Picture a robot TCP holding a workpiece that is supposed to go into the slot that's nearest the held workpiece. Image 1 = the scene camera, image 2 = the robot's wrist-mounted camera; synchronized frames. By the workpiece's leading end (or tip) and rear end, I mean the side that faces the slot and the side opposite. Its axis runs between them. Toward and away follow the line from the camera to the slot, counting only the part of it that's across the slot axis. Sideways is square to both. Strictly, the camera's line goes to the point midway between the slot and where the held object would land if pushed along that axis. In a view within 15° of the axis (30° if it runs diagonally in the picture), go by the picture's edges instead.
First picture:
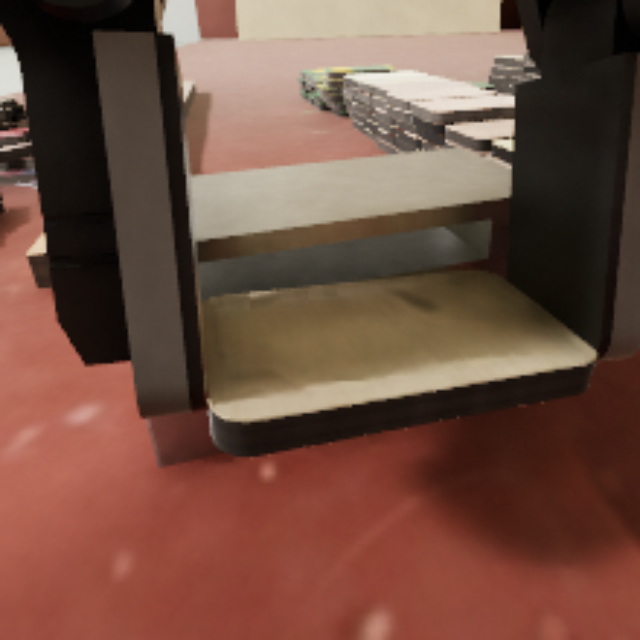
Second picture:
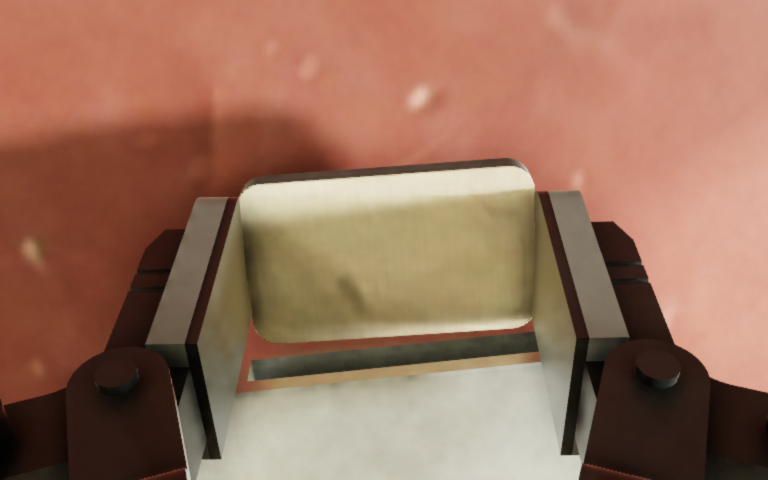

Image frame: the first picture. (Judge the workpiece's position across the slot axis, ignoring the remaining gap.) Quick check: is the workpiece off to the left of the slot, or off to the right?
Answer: It's off to the left.

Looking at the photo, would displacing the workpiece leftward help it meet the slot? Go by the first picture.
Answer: No

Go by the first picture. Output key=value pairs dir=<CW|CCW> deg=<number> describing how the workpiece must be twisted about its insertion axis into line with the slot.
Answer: dir=CCW deg=4

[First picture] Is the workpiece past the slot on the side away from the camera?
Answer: Yes

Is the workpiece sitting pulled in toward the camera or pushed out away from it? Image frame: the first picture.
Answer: Pushed out away from the camera, 3.9 mm.
